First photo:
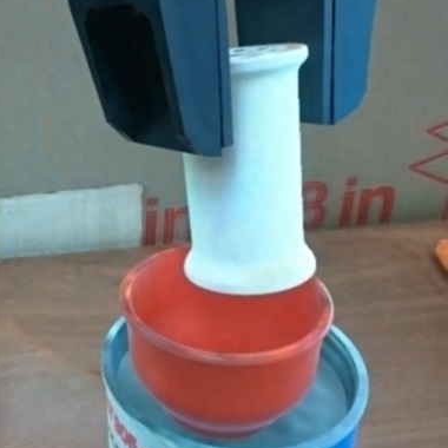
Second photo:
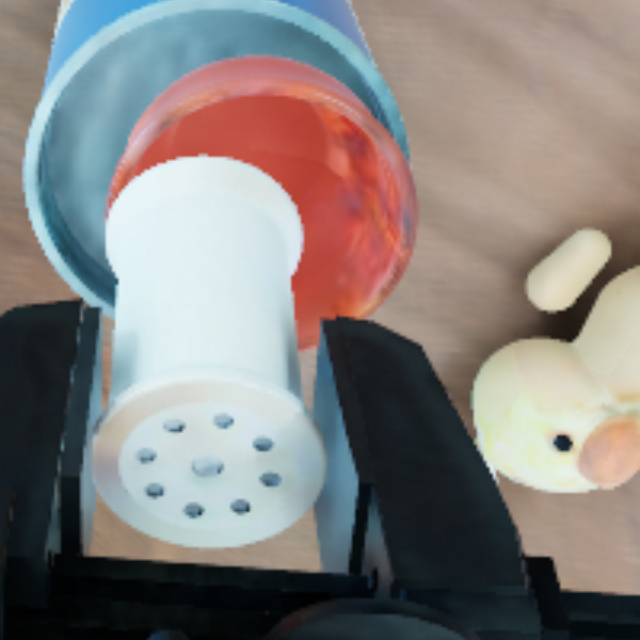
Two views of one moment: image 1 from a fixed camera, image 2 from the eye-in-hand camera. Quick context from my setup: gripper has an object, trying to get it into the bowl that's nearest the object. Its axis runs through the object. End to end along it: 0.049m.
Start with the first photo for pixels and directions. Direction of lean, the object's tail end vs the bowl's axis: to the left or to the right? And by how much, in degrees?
Left, 6.7°

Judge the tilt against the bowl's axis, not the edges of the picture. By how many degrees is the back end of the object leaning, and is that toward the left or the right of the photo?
6.7°, toward the left.

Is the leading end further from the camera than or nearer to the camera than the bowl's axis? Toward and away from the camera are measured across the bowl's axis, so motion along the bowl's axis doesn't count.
Further

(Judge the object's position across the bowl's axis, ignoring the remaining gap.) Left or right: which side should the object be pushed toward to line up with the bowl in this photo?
left

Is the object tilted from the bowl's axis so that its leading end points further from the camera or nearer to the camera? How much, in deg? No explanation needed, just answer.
Nearer, 6.9°
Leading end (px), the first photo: (248,267)
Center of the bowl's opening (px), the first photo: (222,292)
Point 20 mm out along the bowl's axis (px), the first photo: (226,213)
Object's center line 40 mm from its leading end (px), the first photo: (236,96)
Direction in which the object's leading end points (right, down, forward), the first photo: [0.15, 0.95, 0.28]
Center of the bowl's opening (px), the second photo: (260,226)
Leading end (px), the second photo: (202,236)
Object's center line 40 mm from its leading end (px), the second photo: (206,418)
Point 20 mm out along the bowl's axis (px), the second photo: (269,288)
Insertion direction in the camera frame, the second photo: [0.11, -0.41, 0.91]
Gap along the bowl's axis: 3.0 mm
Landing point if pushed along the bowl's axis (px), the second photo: (202,228)
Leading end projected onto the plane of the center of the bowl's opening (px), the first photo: (247,278)

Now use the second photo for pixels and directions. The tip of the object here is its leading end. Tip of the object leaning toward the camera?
Yes

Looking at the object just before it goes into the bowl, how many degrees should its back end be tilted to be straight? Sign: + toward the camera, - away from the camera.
+9.4°
